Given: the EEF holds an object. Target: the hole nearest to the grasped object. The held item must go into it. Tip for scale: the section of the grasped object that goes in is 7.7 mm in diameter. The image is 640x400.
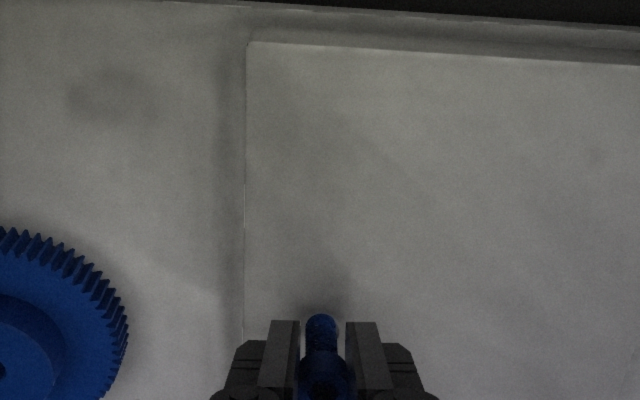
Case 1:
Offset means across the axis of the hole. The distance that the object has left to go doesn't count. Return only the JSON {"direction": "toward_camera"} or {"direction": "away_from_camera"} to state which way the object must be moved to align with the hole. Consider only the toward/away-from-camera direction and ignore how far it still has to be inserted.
{"direction": "away_from_camera"}
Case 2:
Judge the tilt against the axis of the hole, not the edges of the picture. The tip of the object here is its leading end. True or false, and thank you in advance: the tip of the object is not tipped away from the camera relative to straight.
False
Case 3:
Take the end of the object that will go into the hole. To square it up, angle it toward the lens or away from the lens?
Toward the lens
